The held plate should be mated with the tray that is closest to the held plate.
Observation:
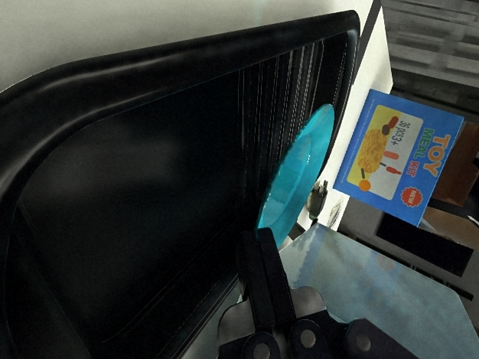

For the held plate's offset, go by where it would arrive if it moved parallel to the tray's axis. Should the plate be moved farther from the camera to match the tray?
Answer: No
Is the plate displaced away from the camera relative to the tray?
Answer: Yes
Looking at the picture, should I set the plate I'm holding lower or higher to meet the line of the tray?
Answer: higher
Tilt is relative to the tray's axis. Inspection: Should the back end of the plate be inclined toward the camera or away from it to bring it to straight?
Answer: The back end should be inclined 4° toward the camera.
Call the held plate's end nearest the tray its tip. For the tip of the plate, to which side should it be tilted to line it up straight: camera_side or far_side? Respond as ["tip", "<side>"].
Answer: ["tip", "far_side"]
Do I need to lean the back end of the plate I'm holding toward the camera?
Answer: Yes.
